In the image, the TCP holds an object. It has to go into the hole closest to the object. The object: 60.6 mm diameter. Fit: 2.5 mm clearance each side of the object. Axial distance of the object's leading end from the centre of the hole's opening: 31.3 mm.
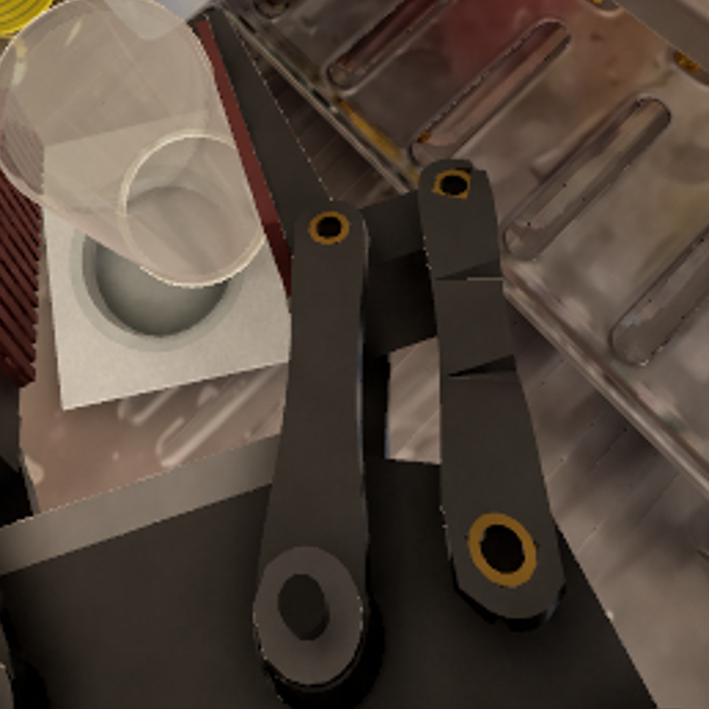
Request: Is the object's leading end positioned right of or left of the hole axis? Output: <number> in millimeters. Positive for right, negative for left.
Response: +21
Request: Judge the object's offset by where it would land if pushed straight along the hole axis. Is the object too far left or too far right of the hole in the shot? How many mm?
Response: Right, 21 mm
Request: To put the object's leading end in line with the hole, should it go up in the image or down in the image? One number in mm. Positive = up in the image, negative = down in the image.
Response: -15
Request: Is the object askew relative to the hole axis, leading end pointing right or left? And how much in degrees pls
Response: Right, 1.2°
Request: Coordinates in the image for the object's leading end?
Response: [194, 204]
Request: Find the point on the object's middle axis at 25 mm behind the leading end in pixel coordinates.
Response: [182, 191]
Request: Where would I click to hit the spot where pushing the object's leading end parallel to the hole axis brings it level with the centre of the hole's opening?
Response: [205, 217]
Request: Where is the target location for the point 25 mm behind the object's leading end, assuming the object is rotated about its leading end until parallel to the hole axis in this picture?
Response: [183, 192]
